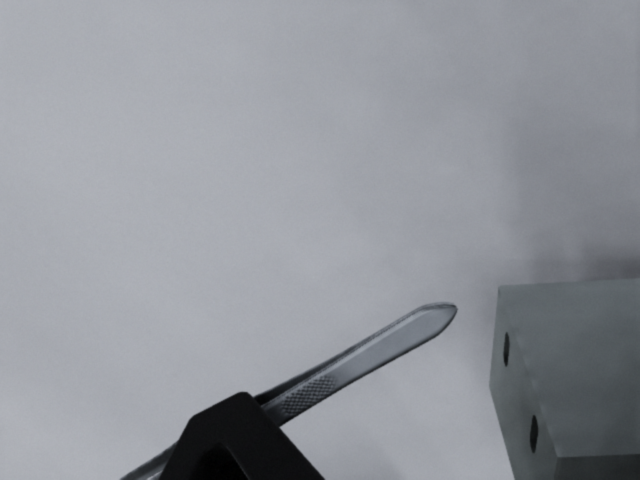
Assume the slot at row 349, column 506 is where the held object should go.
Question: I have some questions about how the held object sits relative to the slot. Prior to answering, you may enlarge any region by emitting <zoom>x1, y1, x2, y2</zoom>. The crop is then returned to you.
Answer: <zoom>340, 180, 590, 430</zoom>
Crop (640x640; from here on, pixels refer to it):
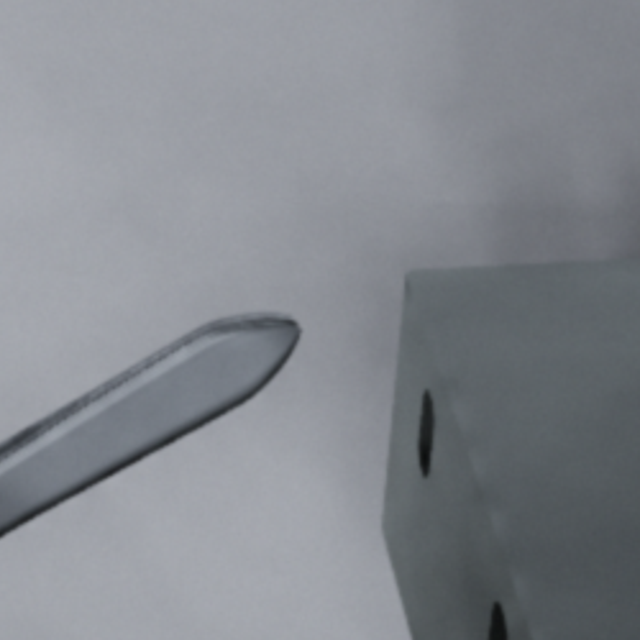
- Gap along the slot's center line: 9.9 mm
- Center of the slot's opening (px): (426, 434)
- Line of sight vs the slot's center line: 78 degrees

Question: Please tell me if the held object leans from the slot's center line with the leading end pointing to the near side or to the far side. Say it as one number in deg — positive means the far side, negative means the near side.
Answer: -6

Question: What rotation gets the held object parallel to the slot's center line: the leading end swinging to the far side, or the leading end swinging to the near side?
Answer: Far side
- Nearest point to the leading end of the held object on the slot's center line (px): (304, 440)
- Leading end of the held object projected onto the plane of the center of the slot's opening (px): (416, 316)
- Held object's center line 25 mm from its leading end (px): (34, 470)

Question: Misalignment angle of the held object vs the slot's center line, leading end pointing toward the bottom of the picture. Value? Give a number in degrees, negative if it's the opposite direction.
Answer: -26

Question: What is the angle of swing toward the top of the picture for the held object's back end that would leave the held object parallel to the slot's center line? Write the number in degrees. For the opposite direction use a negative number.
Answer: 26
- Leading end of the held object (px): (296, 323)
